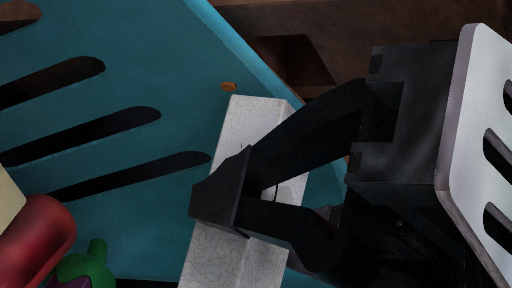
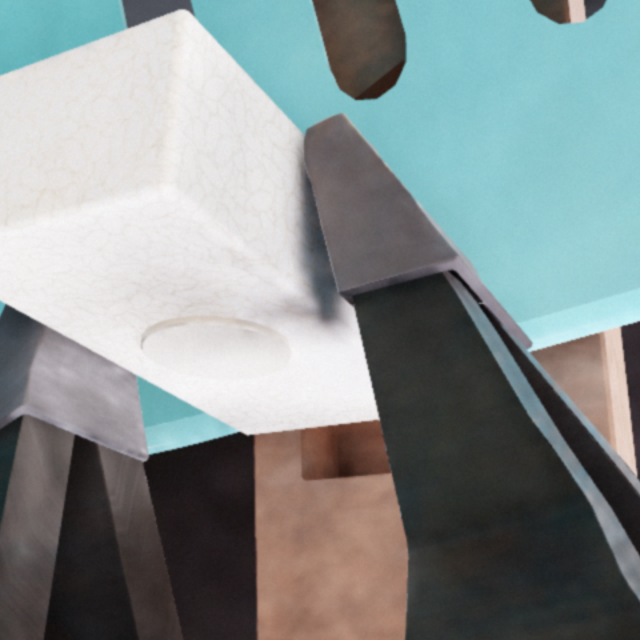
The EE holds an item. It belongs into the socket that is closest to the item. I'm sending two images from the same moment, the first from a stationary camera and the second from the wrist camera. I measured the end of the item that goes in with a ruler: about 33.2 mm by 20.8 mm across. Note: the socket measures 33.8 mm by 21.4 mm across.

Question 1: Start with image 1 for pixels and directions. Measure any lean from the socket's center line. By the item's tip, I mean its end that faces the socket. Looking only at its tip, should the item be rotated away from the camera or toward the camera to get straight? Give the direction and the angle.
Away from the camera, 9°
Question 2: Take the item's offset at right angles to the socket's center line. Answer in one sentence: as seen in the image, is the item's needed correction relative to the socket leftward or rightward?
Its needed correction is rightward.
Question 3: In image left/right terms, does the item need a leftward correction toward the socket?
No
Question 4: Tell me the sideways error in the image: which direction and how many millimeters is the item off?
Left, 2.4 mm
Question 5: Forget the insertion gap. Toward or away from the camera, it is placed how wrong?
Too far away from the camera
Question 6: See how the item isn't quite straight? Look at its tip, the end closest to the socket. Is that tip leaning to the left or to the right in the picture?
Right
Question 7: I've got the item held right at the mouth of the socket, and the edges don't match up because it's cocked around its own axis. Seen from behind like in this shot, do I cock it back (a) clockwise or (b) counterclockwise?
b
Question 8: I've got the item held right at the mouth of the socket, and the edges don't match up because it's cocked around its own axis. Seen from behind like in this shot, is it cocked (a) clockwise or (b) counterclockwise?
a
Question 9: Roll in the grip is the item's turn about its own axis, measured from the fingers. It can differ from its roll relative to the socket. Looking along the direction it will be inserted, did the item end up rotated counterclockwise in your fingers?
No
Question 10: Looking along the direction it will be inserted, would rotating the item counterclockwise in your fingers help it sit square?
Yes
